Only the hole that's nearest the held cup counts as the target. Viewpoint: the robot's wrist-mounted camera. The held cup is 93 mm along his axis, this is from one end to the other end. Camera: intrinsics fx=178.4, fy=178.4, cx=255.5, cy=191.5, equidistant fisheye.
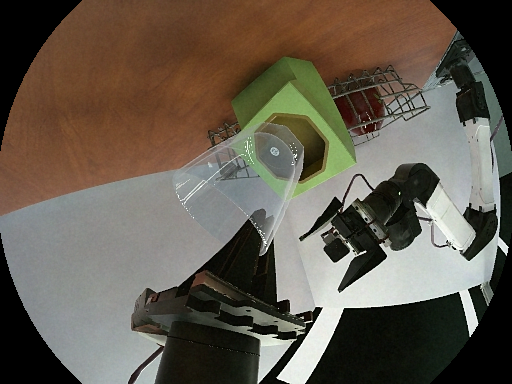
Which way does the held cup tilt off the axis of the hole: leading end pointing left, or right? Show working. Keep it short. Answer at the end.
Leading end at [275, 150]
50 mm back along its center line: [247, 181]
If it were straight, that would be at [255, 177]
The difference has a component of 8.0 px left
At about 1.18 px/mm, that's 8.0 / 1.18 = 6.8 mm
Its tail end leans asin(6.8 / 50) = 8° that way, so its leading end points right
Final answer: right
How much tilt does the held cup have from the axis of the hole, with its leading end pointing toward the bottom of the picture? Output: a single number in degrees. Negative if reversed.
-7
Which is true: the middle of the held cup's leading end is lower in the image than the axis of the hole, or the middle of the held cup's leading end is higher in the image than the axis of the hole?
higher
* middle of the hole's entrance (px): [289, 150]
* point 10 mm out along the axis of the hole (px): [287, 154]
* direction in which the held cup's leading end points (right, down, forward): [0.52, -0.65, 0.56]
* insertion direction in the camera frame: [0.40, -0.60, 0.69]
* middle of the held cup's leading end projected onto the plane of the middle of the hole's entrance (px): [279, 145]
